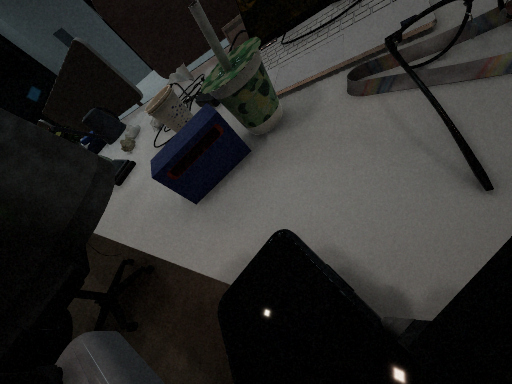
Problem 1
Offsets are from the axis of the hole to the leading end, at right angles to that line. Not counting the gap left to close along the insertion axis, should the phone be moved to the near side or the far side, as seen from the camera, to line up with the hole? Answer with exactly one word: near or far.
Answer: near
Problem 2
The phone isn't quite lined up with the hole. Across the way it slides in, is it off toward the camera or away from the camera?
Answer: away
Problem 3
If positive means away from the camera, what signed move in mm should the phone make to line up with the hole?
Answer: -22.3 mm
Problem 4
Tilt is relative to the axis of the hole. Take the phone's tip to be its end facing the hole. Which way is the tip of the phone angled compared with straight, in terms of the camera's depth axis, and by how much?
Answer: Away from the camera, 11.7°
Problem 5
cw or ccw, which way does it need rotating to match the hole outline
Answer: cw
